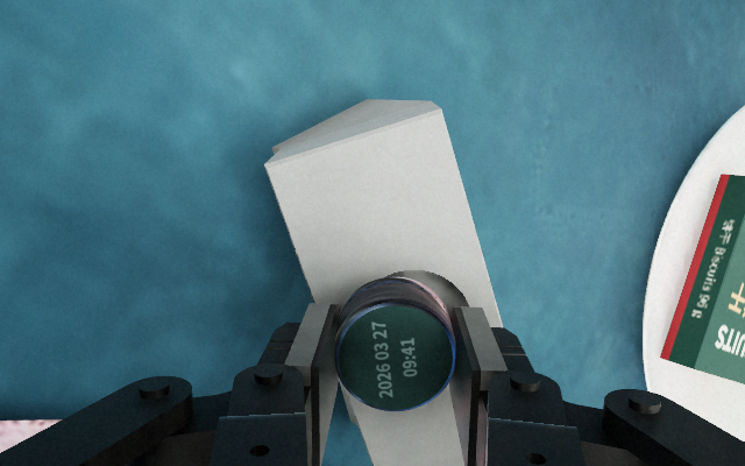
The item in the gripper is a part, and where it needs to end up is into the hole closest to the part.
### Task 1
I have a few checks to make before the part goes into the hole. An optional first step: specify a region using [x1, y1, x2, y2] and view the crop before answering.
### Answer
[290, 160, 570, 440]
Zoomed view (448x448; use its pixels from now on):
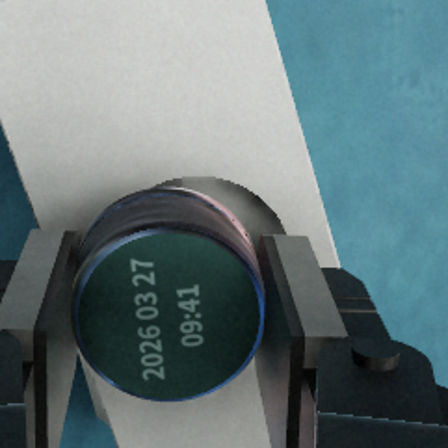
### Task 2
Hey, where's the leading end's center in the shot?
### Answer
[165, 272]
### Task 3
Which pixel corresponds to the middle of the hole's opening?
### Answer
[196, 266]
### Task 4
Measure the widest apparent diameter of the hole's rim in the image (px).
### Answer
191 px
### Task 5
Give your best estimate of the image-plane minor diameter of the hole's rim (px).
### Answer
175 px
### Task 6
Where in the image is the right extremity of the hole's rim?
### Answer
[291, 256]
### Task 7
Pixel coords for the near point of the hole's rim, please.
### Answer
[186, 176]
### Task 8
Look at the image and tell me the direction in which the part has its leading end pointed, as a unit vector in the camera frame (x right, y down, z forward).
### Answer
[0.00, -0.27, 0.96]
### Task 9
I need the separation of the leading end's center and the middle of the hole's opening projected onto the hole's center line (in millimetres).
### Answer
1.2 mm
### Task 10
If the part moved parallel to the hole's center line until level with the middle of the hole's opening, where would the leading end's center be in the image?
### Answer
[165, 269]
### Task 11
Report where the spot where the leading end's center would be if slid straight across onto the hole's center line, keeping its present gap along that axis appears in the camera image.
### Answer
[197, 269]
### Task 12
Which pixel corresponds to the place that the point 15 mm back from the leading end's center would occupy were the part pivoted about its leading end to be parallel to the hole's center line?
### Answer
[169, 315]
